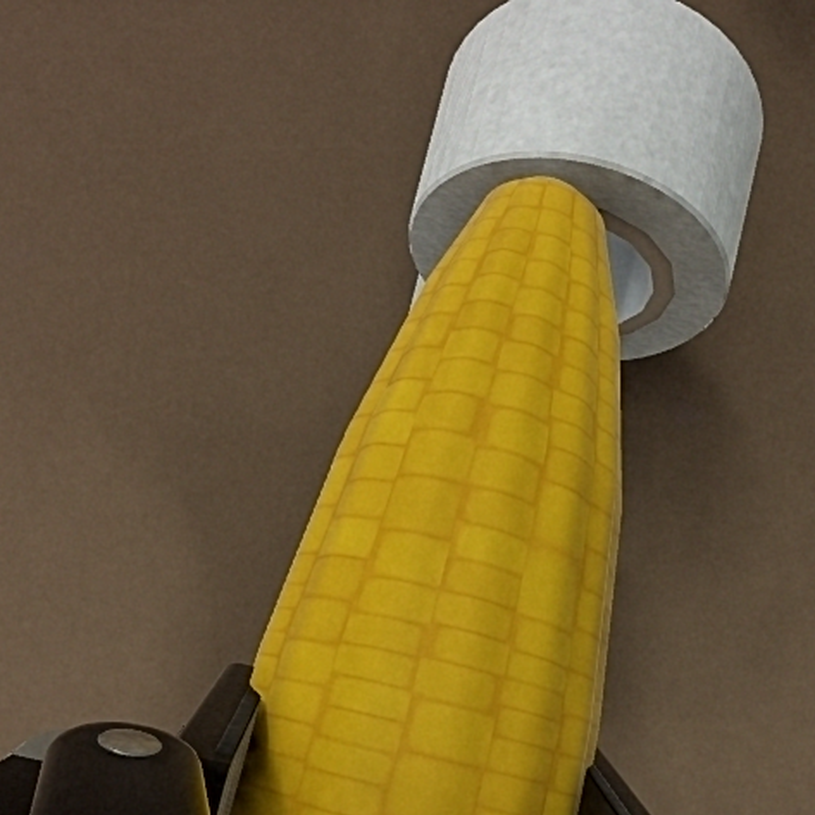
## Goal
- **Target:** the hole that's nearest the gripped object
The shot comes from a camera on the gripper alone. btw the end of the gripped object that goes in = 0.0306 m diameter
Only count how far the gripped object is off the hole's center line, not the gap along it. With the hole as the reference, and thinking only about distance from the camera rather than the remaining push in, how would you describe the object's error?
Closer to the camera than the target

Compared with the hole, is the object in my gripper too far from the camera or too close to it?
It's too close to the camera.

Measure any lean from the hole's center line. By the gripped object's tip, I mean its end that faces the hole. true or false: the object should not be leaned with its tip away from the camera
true

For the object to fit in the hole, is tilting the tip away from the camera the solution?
No

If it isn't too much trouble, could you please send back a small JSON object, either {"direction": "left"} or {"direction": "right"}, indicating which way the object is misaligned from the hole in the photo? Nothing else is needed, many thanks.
{"direction": "left"}

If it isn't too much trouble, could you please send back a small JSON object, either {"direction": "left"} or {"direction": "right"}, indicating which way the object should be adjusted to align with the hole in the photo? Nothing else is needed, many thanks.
{"direction": "right"}
